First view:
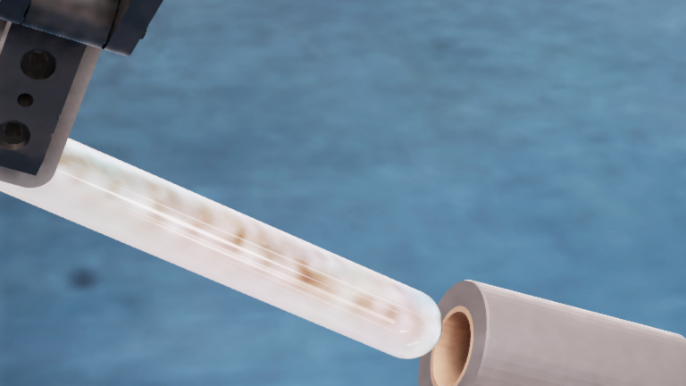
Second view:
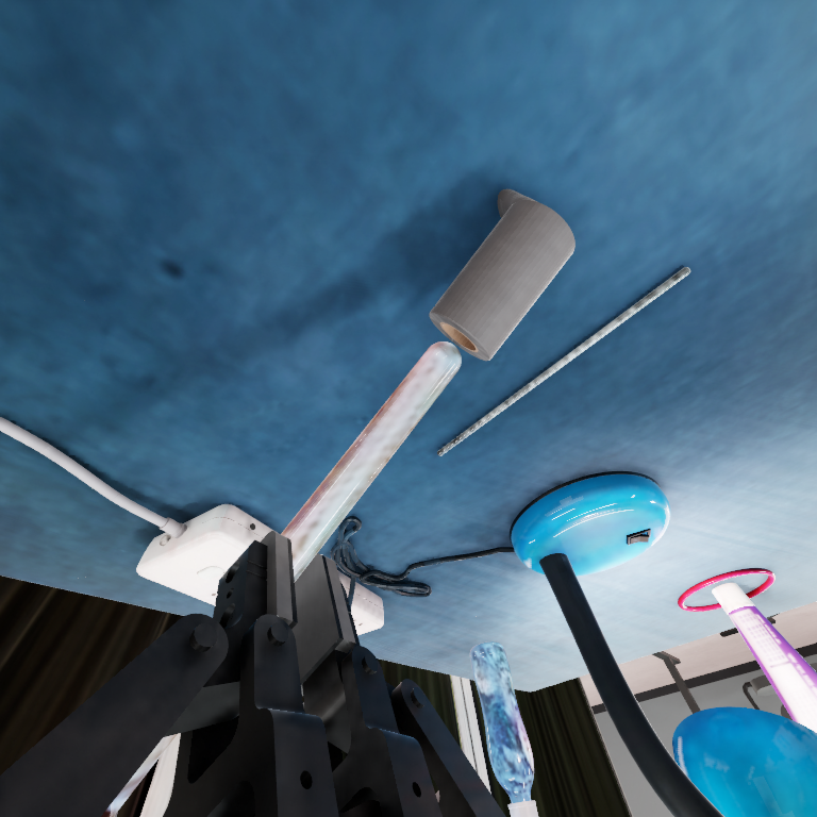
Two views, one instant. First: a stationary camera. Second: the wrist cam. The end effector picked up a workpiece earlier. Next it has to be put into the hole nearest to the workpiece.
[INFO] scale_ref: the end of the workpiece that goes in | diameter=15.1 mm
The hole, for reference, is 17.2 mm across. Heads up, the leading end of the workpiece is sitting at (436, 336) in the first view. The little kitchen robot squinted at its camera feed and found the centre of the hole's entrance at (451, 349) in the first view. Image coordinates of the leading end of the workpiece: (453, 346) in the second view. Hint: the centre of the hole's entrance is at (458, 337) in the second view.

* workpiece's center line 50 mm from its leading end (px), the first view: (236, 250)
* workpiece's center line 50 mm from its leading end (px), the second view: (377, 443)
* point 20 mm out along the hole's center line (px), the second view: (429, 375)
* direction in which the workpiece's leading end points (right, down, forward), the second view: [0.61, -0.78, 0.12]
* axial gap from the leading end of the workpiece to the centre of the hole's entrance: 4 mm
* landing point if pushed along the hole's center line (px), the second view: (460, 337)
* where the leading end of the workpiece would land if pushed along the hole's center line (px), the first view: (455, 340)
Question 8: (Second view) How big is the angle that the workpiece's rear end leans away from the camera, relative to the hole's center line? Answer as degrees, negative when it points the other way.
-8
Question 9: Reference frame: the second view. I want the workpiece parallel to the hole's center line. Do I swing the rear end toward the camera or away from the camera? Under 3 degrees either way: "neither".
away
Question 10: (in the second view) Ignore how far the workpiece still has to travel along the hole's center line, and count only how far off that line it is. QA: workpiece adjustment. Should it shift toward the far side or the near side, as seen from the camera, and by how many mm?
Far side, 2 mm
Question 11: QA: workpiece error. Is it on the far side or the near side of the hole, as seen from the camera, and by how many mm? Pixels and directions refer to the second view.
Near side, 2 mm
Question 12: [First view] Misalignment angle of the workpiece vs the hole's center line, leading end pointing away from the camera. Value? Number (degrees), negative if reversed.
0
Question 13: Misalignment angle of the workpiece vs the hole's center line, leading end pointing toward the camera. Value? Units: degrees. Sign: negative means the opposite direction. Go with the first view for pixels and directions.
0
